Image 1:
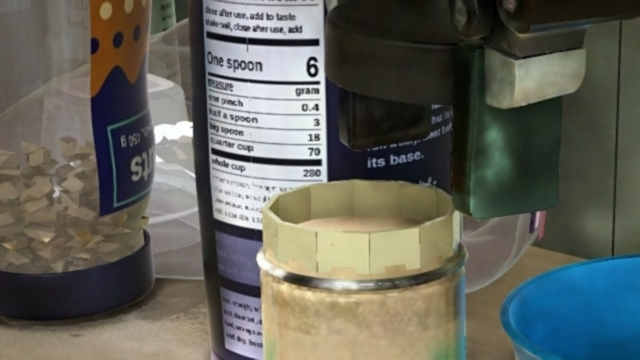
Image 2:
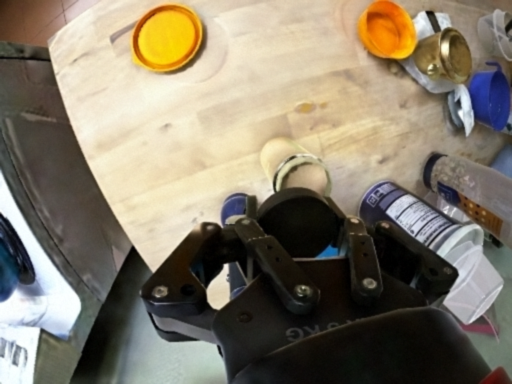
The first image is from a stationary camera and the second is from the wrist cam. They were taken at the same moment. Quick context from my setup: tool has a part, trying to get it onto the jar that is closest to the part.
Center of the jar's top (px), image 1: (360, 205)
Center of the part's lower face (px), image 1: (440, 75)
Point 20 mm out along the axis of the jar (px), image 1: (359, 118)
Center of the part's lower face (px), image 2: (293, 222)
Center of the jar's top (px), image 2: (306, 187)
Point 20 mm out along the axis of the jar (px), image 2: (314, 198)
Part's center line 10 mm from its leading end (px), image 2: (296, 231)
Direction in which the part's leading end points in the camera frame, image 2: [-0.02, -0.40, 0.92]
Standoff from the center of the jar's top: 31 mm
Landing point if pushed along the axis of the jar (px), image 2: (283, 201)
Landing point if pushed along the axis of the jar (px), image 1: (441, 216)

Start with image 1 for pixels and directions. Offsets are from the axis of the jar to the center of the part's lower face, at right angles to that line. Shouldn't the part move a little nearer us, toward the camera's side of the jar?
No

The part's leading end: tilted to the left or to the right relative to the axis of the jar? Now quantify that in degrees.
Left, 3°

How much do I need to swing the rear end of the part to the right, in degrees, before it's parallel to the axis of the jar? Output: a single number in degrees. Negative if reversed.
-3

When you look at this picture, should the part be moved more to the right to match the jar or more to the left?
left

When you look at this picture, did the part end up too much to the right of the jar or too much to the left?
right

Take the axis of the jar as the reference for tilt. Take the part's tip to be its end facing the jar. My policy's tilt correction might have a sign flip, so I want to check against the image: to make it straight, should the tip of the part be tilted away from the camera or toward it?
The tip should be tilted toward the camera.

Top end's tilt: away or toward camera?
toward
